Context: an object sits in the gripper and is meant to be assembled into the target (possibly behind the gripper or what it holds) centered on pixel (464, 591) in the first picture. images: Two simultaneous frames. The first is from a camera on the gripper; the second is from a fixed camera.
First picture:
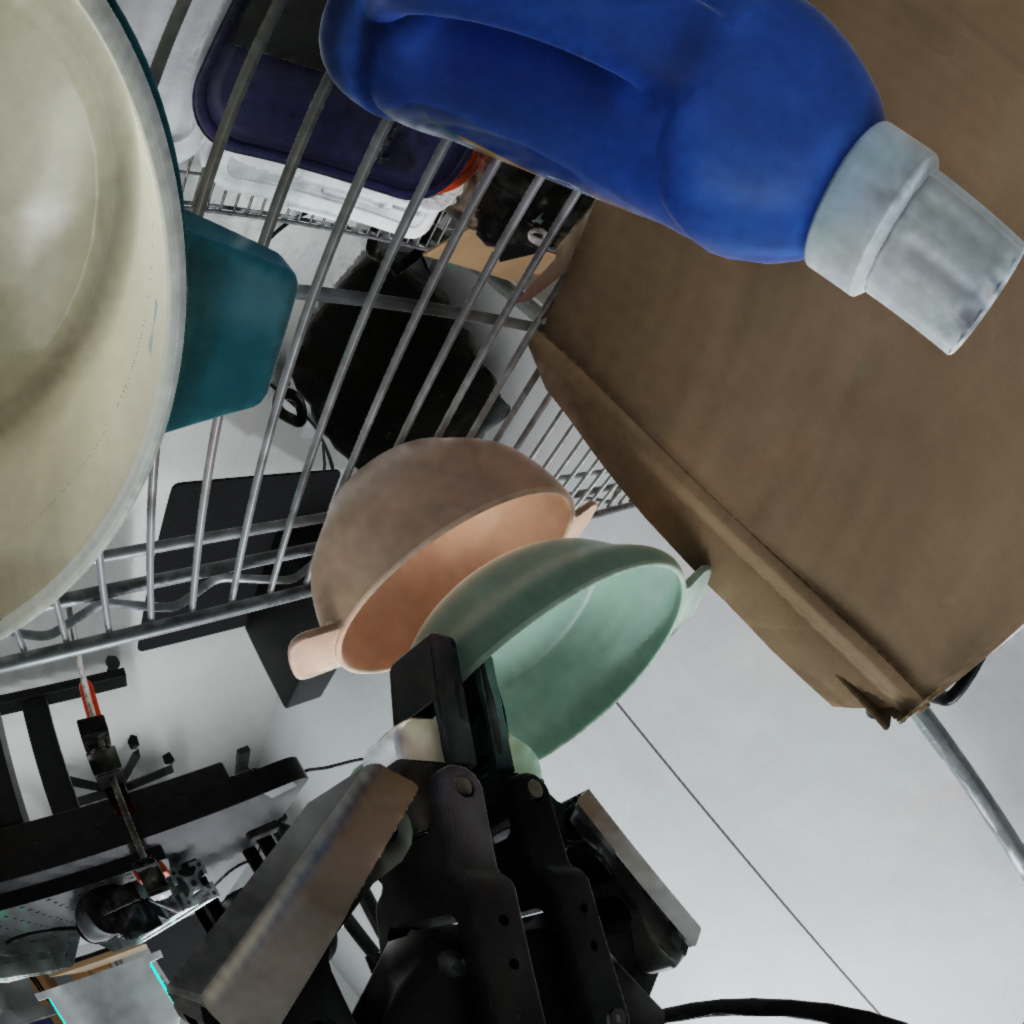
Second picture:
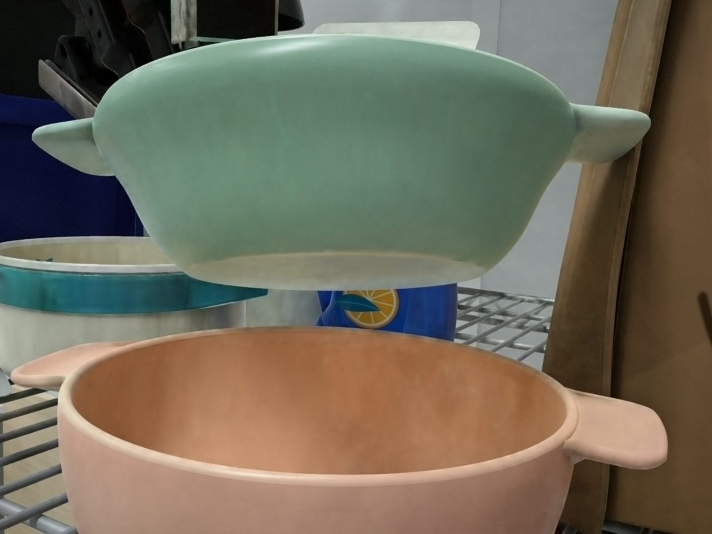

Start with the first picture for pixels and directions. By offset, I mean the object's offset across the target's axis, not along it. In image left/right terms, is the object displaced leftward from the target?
No
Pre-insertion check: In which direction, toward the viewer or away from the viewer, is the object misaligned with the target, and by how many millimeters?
Toward the viewer, 13 mm
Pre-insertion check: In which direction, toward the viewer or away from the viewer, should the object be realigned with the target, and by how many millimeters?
Away from the viewer, 13 mm
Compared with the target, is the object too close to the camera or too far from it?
Too close
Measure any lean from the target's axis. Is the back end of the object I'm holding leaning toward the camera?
Yes.
